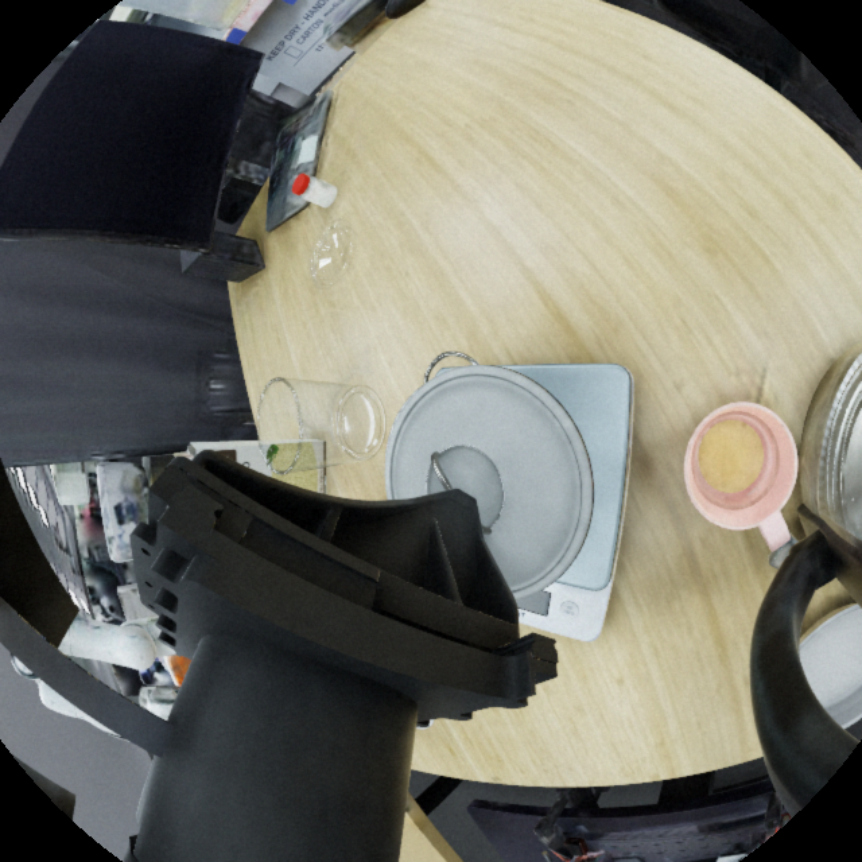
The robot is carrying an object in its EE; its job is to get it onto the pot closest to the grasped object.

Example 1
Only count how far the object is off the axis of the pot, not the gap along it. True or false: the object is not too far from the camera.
True
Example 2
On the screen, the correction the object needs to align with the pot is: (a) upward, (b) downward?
(a) upward
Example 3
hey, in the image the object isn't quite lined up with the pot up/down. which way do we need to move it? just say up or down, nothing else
up
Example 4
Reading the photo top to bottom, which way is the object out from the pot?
Toward the bottom
